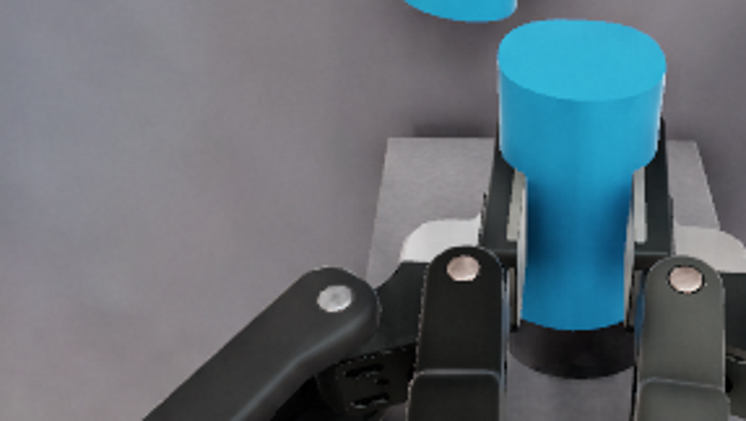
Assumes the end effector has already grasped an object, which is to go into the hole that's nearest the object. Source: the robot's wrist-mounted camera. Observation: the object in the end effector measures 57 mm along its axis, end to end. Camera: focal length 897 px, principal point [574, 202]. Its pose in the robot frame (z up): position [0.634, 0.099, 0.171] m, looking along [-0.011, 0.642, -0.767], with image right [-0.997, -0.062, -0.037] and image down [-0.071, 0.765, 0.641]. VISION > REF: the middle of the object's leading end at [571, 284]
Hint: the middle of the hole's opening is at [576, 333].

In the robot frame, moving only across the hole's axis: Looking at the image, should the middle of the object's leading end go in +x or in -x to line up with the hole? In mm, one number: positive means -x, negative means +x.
+2
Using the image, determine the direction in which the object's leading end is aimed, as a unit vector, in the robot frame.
[0.00, 1.00, -0.06]
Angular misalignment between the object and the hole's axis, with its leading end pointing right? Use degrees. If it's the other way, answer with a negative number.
0
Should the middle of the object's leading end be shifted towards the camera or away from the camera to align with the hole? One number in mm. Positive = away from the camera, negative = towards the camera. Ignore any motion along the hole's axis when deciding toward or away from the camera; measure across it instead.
-3
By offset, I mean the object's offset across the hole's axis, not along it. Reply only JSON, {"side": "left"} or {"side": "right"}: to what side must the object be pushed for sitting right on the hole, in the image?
{"side": "right"}
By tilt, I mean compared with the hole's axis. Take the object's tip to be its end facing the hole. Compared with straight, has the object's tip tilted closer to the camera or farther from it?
Farther from the camera.
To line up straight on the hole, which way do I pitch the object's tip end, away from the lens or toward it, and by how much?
Toward the lens, 4°
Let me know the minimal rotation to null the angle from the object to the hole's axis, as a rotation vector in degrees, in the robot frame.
[4, 0, 0]
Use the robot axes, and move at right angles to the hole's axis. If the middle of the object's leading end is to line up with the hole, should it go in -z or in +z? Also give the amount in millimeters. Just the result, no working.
+z, 3 mm
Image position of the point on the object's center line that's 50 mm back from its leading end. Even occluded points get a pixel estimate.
[588, 93]
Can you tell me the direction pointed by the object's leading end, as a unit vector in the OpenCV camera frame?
[-0.06, 0.72, 0.69]
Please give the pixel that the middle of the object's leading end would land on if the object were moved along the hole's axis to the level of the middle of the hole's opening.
[568, 322]
